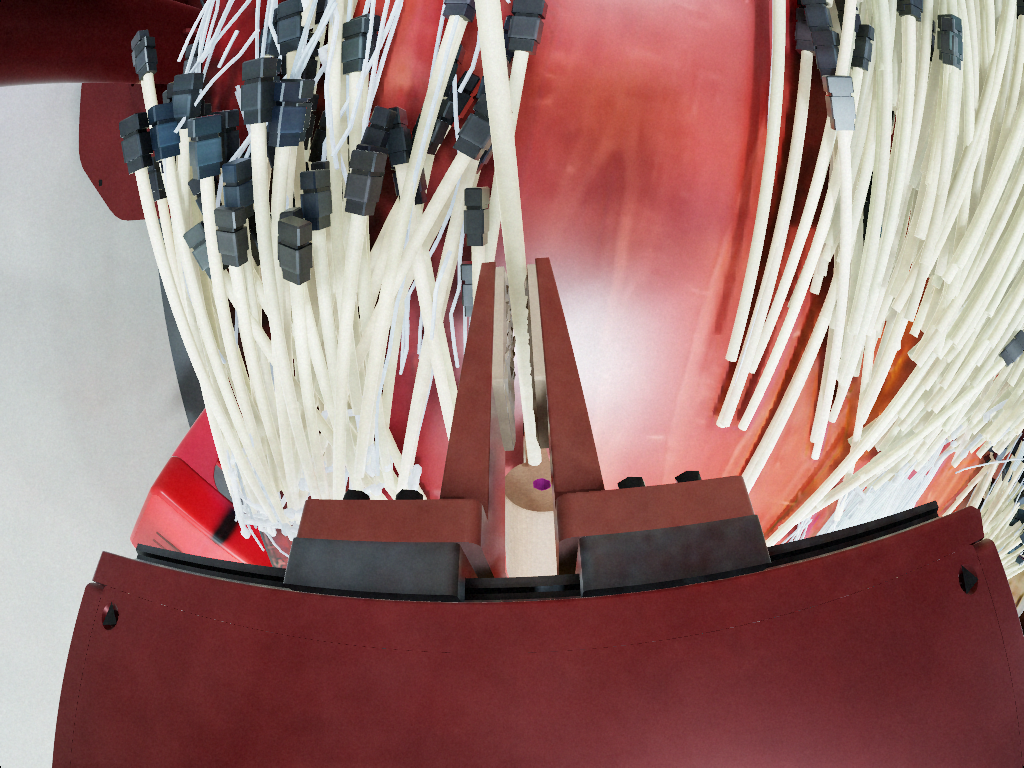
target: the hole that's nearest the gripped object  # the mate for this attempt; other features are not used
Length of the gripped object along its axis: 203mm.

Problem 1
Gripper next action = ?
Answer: Tilt the gripped object's back end 3 deg right and 15 deg away from the camera, pivoting on its leading end. Move the gripped object 2.8 mm right and 3.4 mm toward the camera. Then guide it straight in.
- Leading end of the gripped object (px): [534, 460]
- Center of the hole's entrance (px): [541, 484]
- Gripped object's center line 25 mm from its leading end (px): [530, 413]
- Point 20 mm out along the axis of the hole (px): [542, 440]
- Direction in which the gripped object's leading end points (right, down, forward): [0.09, 0.73, 0.68]
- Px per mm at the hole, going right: 2.7
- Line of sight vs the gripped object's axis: 37 deg
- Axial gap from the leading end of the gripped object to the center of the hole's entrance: 8.6 mm
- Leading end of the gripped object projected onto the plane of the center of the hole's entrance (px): [534, 478]
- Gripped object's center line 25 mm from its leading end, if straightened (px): [535, 401]
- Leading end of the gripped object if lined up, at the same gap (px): [542, 466]
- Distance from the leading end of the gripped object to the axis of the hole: 4.3 mm
